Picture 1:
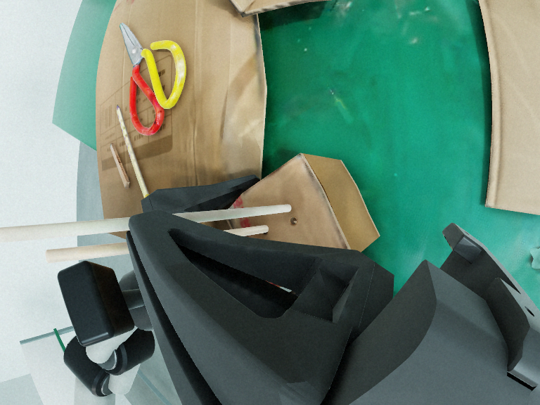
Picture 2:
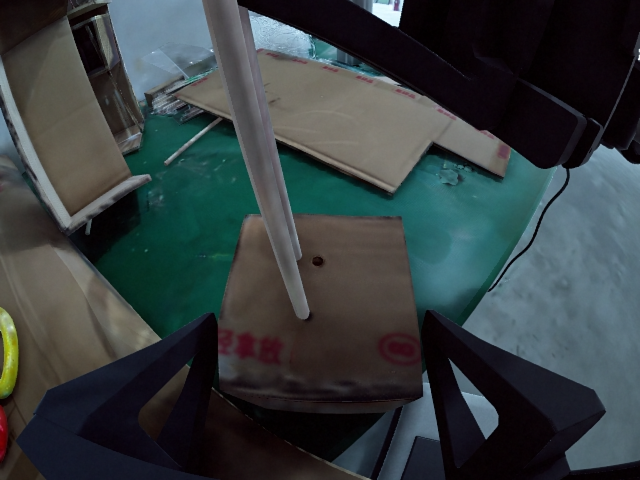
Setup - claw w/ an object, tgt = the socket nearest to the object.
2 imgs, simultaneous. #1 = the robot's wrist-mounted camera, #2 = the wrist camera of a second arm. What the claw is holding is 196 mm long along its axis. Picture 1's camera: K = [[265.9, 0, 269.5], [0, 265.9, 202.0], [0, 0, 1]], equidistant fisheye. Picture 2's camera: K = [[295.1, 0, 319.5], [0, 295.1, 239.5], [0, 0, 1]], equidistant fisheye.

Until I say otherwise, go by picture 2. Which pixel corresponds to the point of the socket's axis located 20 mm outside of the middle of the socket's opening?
(316, 226)

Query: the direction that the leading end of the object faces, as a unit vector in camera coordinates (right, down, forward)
[0.08, 0.60, 0.79]

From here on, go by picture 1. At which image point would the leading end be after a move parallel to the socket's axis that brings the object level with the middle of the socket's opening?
(289, 207)

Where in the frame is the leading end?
(288, 207)

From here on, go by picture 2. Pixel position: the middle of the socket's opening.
(317, 261)

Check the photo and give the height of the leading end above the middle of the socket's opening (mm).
1 mm

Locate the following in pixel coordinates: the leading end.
(296, 256)

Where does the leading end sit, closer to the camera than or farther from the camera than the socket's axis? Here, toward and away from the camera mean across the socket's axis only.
farther

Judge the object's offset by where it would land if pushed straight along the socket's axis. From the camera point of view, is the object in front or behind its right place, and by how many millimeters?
Behind, 3 mm

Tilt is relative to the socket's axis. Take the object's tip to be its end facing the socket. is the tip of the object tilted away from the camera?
yes

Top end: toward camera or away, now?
toward

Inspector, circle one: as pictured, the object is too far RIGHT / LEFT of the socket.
Left

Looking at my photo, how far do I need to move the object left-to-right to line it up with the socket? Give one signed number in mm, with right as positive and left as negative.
+8 mm

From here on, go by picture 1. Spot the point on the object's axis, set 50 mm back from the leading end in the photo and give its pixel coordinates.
(231, 213)

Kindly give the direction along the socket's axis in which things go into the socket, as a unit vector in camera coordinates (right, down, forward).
[0.55, -0.08, 0.83]

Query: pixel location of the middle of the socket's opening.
(293, 220)

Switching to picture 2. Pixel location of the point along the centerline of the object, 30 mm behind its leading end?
(281, 203)

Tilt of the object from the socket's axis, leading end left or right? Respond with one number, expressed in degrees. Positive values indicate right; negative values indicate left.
4

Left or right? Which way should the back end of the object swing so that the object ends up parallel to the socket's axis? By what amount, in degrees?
right, 4 degrees

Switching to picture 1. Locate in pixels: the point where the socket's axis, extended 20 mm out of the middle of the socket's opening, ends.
(276, 225)

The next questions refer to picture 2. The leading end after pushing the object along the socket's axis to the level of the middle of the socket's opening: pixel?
(296, 257)
